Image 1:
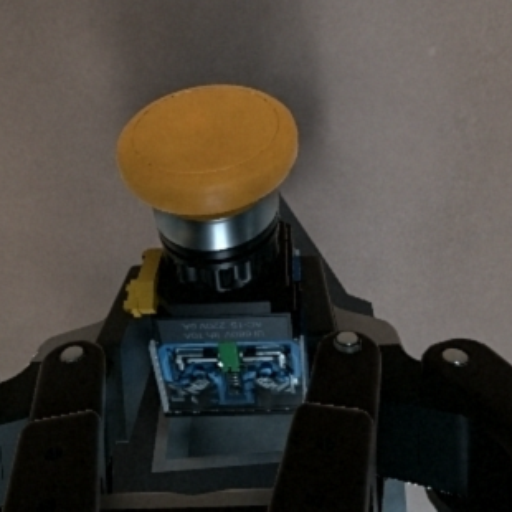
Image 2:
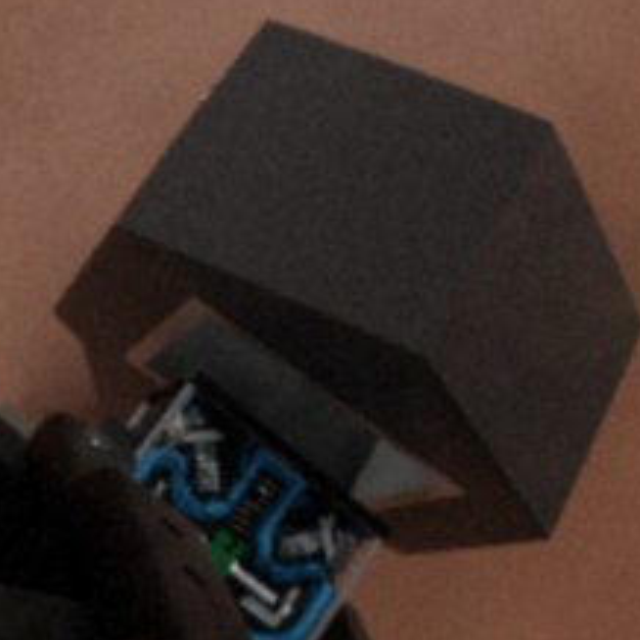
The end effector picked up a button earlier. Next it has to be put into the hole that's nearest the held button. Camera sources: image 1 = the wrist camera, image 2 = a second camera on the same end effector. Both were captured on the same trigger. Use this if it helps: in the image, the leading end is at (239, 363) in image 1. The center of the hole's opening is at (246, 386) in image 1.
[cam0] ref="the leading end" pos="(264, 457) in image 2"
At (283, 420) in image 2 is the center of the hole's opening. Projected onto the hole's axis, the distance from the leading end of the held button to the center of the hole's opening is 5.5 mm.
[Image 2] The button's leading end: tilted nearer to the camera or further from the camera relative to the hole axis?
nearer
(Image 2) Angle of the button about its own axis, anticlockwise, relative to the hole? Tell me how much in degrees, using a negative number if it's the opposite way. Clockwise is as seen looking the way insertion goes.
-1
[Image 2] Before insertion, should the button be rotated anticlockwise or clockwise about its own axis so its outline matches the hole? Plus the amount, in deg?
1° anticlockwise
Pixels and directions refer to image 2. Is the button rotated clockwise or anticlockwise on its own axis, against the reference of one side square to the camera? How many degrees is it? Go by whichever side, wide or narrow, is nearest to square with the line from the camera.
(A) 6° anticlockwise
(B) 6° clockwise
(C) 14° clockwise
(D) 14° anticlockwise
C
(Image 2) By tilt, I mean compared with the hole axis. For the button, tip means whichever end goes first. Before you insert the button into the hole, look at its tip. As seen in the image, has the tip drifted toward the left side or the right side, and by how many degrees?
The right side, 5 degrees
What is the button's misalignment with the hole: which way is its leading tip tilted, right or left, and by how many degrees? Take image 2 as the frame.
Right, 5 degrees
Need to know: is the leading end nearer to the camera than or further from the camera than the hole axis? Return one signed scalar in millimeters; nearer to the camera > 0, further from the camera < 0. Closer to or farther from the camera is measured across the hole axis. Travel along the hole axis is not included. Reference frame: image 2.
-3.1
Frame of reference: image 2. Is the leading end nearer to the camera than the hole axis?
no
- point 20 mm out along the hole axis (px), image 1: (233, 341)
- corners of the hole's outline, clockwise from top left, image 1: (179, 336), (316, 322), (329, 446), (165, 460)
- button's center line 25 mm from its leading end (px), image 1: (230, 298)
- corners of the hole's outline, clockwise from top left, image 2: (142, 364), (206, 314), (442, 483), (344, 504)
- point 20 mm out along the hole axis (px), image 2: (217, 534)
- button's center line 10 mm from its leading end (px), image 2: (226, 511)
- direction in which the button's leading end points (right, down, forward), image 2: [0.54, -0.79, 0.28]
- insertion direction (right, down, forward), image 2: [0.45, -0.83, 0.32]
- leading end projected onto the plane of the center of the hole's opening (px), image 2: (281, 427)
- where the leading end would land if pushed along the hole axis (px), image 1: (243, 375)
